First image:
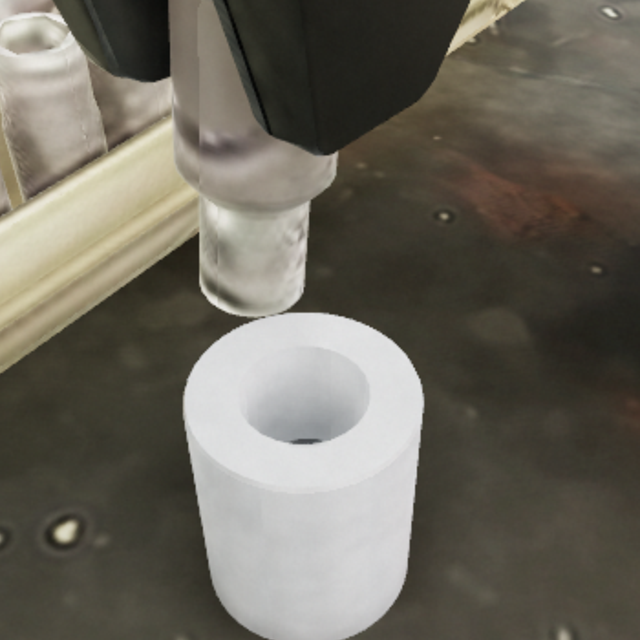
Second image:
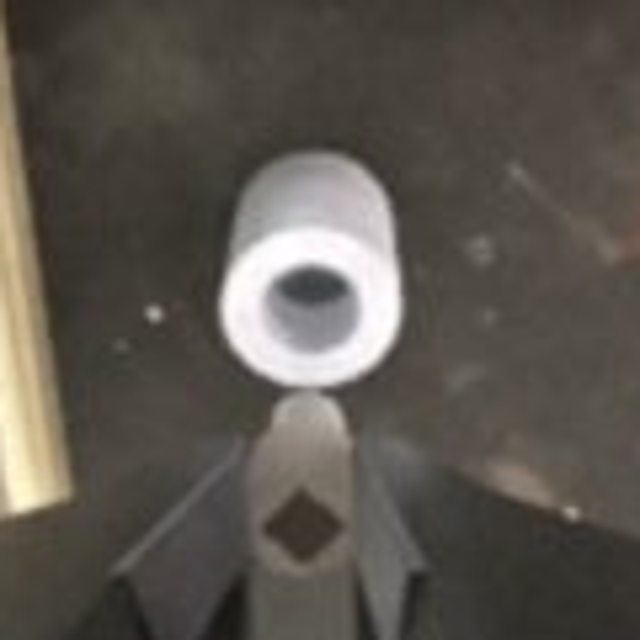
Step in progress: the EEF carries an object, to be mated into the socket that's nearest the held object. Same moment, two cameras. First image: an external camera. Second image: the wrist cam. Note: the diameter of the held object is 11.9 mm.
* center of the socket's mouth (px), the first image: (304,393)
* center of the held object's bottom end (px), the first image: (252,287)
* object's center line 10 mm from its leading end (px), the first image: (255,180)
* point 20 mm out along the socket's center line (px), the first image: (298,233)
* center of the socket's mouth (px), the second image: (310,310)
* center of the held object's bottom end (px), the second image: (307,422)
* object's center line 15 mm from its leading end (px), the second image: (305,480)
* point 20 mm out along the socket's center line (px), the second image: (307,387)
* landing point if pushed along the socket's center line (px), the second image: (310,350)
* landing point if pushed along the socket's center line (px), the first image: (263,429)
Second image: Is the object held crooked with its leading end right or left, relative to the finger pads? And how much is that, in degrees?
0°
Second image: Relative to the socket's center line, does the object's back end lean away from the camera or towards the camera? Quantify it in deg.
7° towards
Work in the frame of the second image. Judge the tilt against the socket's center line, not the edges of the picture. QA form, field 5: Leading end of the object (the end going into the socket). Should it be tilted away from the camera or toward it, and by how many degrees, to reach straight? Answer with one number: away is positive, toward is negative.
-7°
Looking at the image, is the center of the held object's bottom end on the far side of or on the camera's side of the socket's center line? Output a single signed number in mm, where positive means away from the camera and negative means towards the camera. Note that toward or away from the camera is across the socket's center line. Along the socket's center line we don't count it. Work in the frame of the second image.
6.0
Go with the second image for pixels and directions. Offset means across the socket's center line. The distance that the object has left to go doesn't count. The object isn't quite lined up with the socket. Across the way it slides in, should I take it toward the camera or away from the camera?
toward
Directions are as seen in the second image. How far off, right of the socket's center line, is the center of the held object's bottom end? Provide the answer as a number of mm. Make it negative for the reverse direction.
0.2
